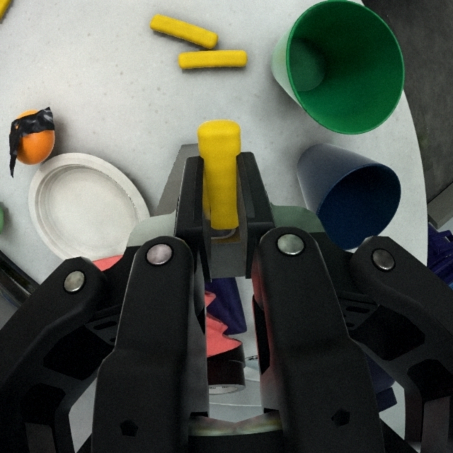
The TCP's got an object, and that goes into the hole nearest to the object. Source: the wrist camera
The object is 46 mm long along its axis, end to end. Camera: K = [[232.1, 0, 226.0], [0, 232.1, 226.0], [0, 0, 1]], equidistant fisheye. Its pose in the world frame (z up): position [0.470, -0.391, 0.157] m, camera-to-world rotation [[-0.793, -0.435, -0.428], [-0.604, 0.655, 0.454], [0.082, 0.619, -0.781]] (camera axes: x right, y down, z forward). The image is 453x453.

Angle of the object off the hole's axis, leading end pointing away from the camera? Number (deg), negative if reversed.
+8
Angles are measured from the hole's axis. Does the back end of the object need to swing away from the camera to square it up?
Yes
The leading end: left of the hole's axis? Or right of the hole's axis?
right
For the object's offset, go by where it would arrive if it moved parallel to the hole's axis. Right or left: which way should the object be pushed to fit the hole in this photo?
It should be pushed to the left.
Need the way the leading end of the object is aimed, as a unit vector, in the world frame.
[-0.64, 0.76, -0.14]
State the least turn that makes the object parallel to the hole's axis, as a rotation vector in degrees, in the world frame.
[6, 5, 0]
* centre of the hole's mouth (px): [213, 228]
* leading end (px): [224, 224]
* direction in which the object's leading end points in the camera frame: [0.04, 0.69, 0.72]
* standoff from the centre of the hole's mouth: 1.2 mm
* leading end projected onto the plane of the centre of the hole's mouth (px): [225, 226]
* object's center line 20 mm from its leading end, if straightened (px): [221, 183]
